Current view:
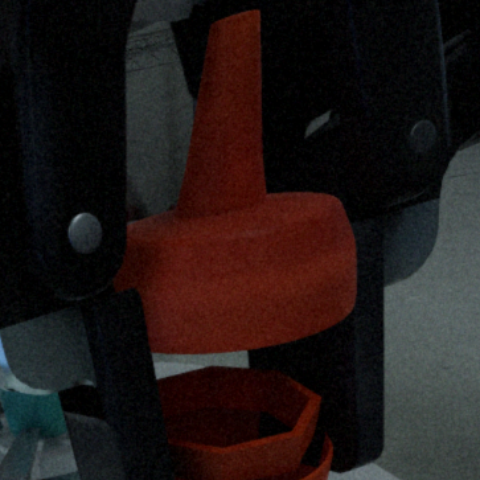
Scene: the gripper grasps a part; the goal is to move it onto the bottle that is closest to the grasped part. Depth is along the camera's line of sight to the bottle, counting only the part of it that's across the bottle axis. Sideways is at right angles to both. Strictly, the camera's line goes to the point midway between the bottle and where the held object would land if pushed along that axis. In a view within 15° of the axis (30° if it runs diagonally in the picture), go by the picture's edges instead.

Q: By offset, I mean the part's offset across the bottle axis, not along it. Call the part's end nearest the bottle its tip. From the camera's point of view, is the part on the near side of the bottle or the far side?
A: The far side.
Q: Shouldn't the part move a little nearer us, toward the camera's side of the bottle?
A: Yes
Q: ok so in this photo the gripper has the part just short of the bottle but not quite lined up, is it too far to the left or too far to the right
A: too far to the left
